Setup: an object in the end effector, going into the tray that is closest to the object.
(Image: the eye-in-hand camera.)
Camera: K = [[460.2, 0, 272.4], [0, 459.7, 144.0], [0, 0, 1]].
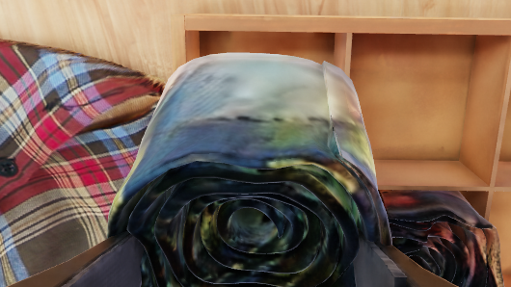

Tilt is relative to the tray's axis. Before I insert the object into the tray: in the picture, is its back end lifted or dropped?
Dropped

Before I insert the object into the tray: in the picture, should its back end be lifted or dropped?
Lifted

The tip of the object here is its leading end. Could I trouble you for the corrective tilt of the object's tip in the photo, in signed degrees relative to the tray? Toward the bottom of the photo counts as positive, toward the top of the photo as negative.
+20°

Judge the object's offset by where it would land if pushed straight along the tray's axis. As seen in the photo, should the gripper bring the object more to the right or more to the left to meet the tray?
It should bring it more to the right.

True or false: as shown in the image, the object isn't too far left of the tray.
False

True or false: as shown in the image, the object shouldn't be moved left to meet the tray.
True

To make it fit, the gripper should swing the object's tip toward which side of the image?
Left

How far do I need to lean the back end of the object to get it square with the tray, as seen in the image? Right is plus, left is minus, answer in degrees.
2°

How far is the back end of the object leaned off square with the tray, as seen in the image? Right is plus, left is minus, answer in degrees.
-2°
